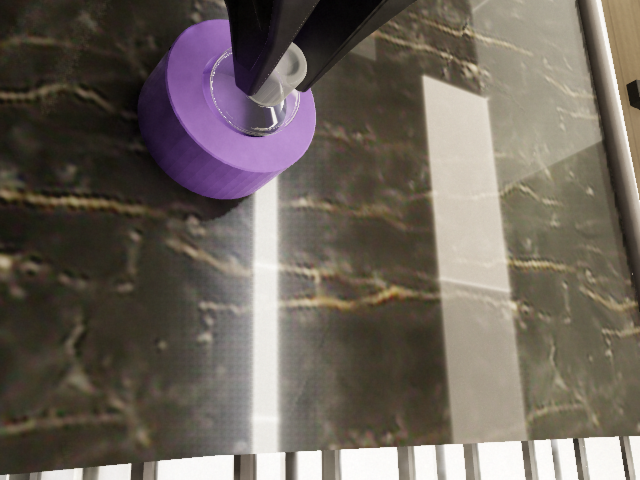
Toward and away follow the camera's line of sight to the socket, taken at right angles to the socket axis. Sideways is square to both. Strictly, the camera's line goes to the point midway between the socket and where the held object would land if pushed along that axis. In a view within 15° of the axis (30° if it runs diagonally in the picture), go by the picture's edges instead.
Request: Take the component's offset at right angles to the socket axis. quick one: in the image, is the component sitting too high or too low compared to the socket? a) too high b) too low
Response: b
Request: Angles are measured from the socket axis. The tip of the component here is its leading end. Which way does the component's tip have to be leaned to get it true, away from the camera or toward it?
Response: Toward
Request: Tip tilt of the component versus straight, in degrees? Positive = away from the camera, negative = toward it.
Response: +9°
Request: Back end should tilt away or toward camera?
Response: away
